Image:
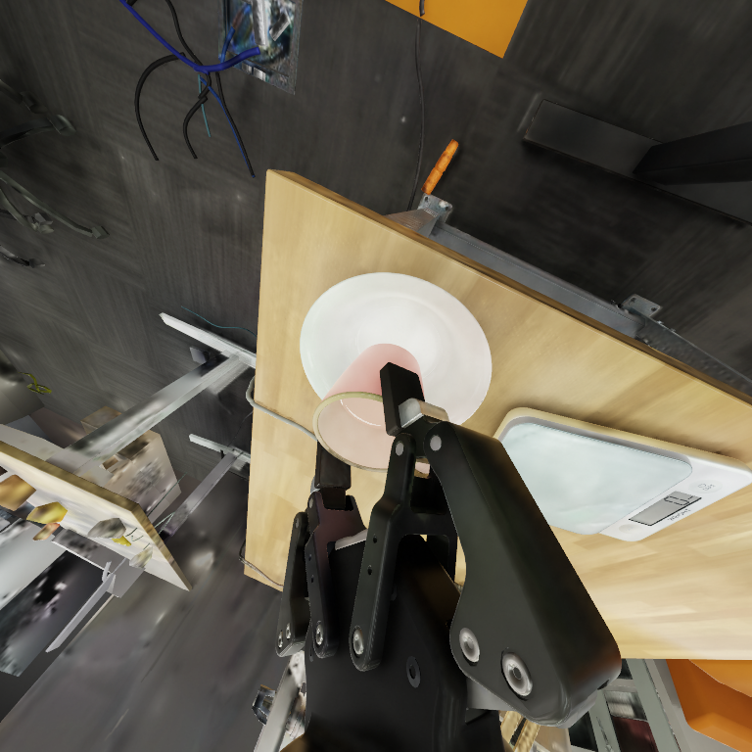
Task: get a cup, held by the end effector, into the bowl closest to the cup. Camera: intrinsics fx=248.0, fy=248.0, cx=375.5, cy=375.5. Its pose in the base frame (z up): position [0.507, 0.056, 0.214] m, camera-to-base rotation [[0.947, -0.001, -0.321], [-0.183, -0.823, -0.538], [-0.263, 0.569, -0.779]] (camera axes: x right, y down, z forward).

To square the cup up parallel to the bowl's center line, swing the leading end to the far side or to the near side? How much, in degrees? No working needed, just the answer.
0 degrees

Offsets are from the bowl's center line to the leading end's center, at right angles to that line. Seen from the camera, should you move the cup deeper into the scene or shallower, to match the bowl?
Deeper

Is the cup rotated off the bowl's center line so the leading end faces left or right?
Left

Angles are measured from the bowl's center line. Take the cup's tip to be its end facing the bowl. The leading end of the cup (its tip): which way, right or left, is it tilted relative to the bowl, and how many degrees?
Left, 3°

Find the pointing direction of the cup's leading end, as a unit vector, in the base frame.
[-0.05, 0.03, -1.00]

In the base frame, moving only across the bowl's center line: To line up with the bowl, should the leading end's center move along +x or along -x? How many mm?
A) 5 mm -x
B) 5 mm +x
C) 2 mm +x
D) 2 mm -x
A

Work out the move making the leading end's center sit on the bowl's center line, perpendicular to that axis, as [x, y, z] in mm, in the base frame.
[-5.1, -10.1, 0.0]

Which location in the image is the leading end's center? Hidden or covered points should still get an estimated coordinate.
[388, 370]

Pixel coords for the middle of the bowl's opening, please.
[386, 373]

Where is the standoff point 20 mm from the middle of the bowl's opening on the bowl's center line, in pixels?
[381, 388]

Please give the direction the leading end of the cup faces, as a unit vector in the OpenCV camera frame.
[0.21, -0.59, 0.78]

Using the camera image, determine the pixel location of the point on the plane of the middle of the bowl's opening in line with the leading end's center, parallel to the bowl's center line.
[391, 363]
